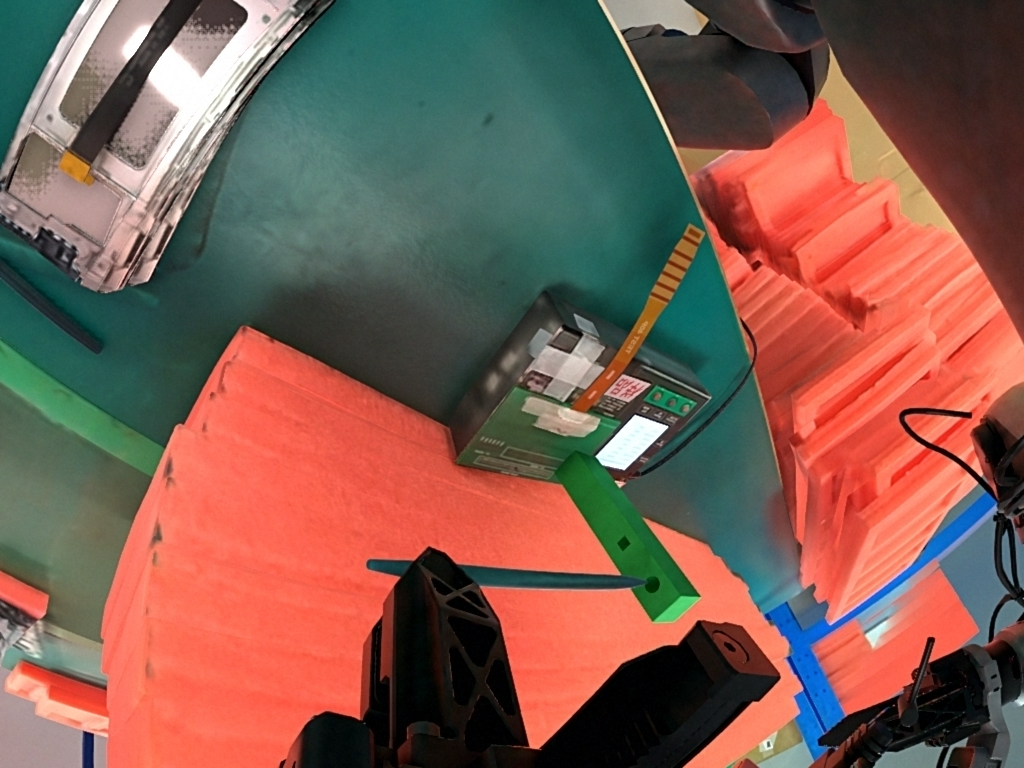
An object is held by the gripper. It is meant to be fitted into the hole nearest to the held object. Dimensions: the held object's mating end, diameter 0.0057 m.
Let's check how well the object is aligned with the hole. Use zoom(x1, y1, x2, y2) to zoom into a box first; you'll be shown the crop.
zoom(580, 540, 680, 640)
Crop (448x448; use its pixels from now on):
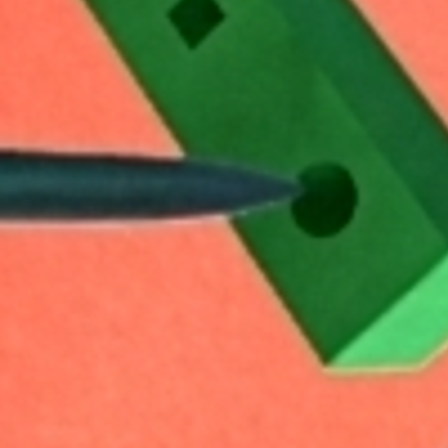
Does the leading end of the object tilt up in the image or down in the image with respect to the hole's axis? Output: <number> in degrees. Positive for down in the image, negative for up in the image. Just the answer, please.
-2.9
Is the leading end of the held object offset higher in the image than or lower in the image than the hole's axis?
Higher
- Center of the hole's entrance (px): (323, 199)
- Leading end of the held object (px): (296, 189)
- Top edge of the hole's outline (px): (327, 159)
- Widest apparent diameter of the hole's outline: 78 px
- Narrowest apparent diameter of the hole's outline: 66 px
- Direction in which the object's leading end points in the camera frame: [0.74, 0.30, 0.61]
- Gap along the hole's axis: 5.0 mm
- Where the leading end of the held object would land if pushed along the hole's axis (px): (321, 191)
